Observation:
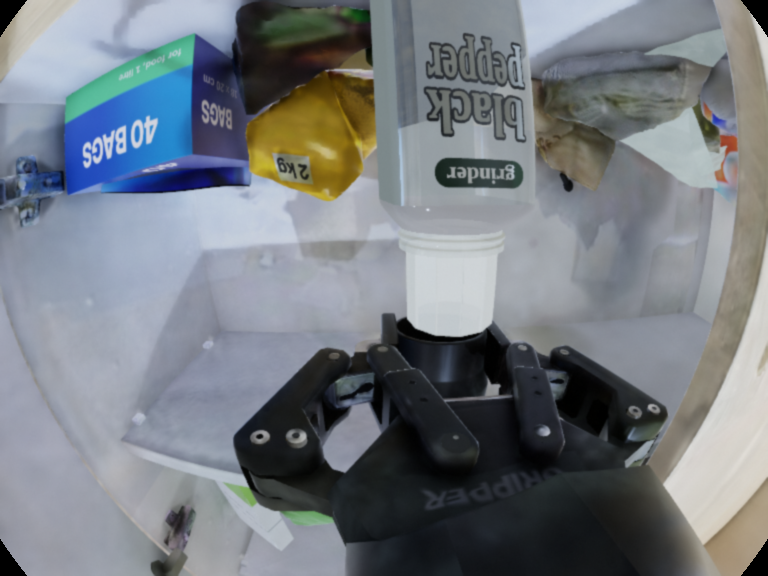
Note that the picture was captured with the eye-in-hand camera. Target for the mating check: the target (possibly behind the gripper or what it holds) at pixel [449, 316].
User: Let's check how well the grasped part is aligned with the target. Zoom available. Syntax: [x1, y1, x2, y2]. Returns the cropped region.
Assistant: [360, 250, 530, 420]
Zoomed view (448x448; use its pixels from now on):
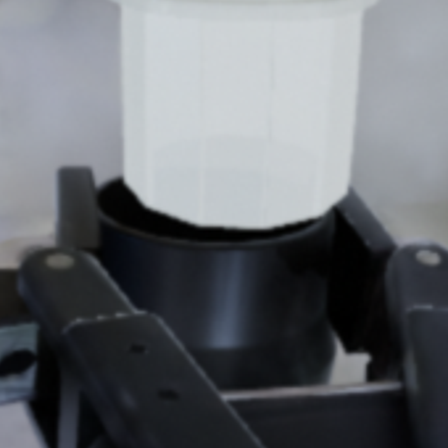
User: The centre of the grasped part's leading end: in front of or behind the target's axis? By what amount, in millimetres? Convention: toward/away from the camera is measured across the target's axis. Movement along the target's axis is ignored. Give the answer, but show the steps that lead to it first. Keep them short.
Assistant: Leading end at [210, 199], target at [236, 175]
Gap along the axis ≈ 5.5 mm
Pushed straight on, it lands at [211, 173]
Its miss has a component of 0.7 px away from the viewer
Scale that way ≈ 2.33 px/mm
Offset = 0.7 / 2.33 = 0.3 mm
Final answer: 0.3 mm behind
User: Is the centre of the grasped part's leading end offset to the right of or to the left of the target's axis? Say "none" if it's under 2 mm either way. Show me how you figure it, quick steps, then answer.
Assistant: Leading end at [210, 199], target at [236, 175]
Gap along the axis ≈ 5.5 mm
Pushed straight on, it lands at [211, 173]
Its miss has a component of 25.6 px to the left
Scale that way ≈ 5.41 px/mm
Offset = 25.6 / 5.41 = 4.7 mm
Final answer: Left
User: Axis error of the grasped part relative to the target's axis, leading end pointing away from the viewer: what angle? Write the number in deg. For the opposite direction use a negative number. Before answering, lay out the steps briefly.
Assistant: Leading end at [210, 199]
30 mm back along its center line: [202, 341]
If it were straight, that would be at [204, 330]
The difference has a component of 12.4 px toward the viewer
At about 2.92 px/mm, that's 12.4 / 2.92 = 4.2 mm
Its rear end leans asin(4.2 / 30) = 8° that way, so its leading end points away from the viewer
Final answer: 8
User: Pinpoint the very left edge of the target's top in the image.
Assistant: [125, 171]
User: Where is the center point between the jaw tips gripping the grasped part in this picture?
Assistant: [198, 207]
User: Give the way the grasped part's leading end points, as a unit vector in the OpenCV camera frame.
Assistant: [-0.01, -0.98, -0.21]
